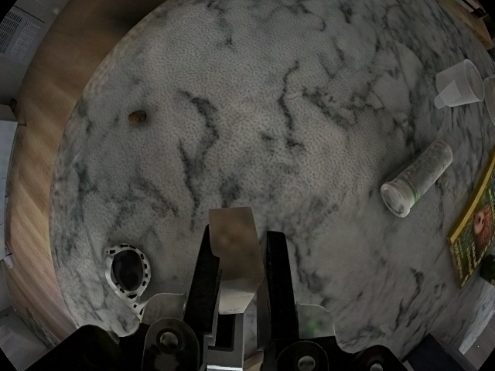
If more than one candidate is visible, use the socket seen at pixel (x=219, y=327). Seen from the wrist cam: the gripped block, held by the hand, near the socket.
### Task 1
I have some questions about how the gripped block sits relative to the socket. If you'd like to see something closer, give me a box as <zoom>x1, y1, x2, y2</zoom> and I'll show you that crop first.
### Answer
<zoom>70, 111, 330, 371</zoom>
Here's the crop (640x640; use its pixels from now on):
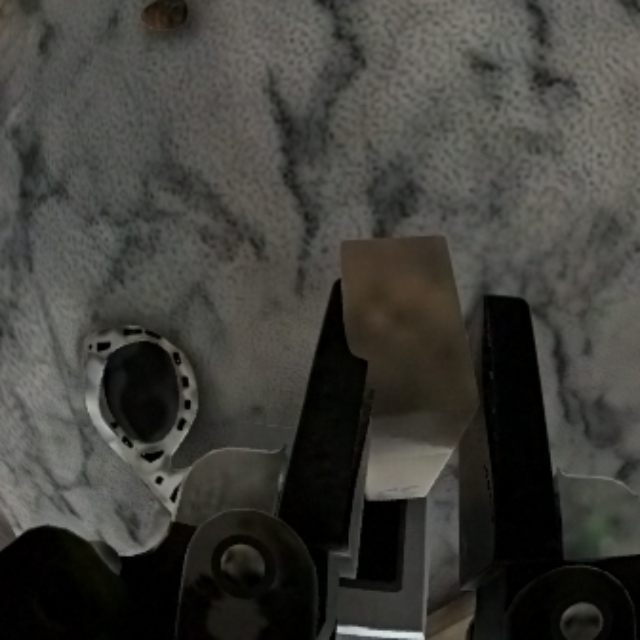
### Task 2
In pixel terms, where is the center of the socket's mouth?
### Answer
[366, 533]
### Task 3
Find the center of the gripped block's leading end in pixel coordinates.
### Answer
[390, 453]
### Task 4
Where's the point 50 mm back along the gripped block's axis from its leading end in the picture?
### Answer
[388, 392]
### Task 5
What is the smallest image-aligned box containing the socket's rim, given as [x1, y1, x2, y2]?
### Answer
[330, 486, 401, 582]
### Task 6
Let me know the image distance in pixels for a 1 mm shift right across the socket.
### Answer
3.8
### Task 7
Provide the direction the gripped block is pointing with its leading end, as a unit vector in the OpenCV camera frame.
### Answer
[-0.08, 0.68, 0.73]
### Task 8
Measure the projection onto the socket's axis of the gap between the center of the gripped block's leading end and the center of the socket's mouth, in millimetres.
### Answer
15 mm
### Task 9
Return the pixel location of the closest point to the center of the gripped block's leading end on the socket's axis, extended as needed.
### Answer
[359, 518]
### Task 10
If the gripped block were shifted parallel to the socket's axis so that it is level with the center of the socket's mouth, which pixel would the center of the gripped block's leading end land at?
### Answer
[394, 473]
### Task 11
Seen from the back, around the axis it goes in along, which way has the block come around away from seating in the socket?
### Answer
Counterclockwise
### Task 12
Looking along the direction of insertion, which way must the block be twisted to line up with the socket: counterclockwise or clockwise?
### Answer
clockwise
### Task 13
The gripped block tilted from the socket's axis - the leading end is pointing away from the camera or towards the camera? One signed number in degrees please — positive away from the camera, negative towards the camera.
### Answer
+13
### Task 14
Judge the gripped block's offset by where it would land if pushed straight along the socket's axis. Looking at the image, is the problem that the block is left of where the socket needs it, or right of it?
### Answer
It's right of it.
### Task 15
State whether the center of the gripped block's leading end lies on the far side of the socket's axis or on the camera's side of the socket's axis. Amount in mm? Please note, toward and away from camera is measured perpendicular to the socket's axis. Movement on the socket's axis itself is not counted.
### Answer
Far side, 16 mm
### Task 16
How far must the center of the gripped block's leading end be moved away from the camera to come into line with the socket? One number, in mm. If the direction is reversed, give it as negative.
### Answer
-16
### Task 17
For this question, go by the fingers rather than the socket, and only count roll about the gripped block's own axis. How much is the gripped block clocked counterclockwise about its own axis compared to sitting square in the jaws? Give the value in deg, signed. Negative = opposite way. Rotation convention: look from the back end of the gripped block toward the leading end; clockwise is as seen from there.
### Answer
+12
